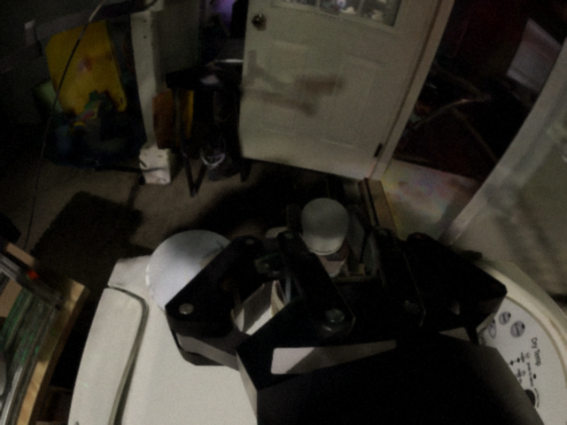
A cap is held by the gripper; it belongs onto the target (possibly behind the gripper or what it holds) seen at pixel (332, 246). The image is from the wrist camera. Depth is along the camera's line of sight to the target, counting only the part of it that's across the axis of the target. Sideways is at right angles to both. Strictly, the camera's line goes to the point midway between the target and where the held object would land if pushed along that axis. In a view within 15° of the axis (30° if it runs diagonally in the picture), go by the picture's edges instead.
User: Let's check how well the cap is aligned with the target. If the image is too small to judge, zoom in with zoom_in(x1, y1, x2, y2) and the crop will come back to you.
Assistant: zoom_in(240, 170, 360, 290)
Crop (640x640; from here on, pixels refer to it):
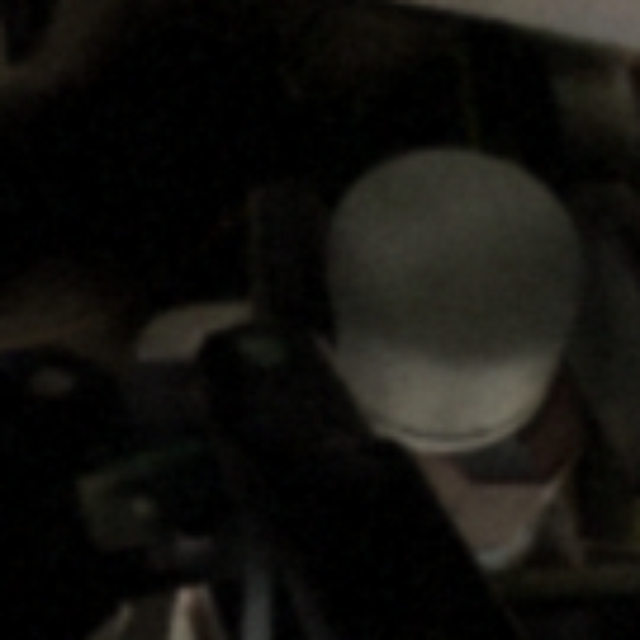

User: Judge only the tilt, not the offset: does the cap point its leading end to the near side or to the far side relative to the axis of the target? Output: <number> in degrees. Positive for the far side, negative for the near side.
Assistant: 9

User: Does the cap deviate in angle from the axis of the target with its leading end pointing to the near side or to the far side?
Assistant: far side

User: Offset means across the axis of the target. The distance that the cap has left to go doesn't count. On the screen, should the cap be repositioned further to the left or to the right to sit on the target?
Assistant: It should be repositioned further to the right.

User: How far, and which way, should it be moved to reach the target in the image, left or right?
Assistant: 10.7 mm right
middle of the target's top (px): [496, 405]
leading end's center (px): [434, 338]
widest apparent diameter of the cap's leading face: 248 px
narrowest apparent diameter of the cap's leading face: 215 px
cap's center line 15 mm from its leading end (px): [454, 276]
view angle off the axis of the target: 38°
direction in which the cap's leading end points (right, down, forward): [-0.04, 0.54, 0.84]
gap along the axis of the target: 9.9 mm
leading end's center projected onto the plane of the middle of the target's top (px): [415, 383]
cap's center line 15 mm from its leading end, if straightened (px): [465, 262]
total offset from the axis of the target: 10.9 mm
